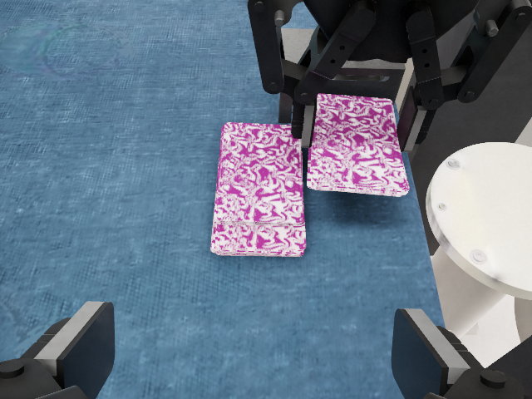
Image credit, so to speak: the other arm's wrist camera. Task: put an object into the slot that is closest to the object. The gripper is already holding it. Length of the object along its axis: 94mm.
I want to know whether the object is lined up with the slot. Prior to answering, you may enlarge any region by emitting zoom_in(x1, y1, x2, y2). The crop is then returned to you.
zoom_in(260, 30, 460, 230)
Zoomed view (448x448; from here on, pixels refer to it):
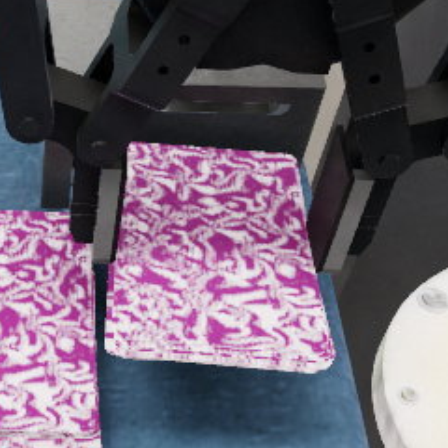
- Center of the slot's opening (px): (183, 105)
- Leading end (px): (199, 149)
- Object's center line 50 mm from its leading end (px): (212, 254)
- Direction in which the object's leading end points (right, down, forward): [0.04, -0.75, 0.66]
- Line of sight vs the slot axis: 41 degrees
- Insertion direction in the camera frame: [0.01, -0.82, 0.58]
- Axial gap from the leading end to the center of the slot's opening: 9.0 mm
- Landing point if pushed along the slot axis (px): (197, 130)
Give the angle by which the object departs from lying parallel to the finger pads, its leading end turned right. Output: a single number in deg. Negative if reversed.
0
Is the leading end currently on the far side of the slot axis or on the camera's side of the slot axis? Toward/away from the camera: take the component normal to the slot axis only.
Far side
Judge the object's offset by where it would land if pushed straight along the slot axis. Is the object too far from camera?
Yes
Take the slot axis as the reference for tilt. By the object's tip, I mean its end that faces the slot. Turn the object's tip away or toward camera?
toward
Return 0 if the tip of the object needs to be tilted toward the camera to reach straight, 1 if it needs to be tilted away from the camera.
0
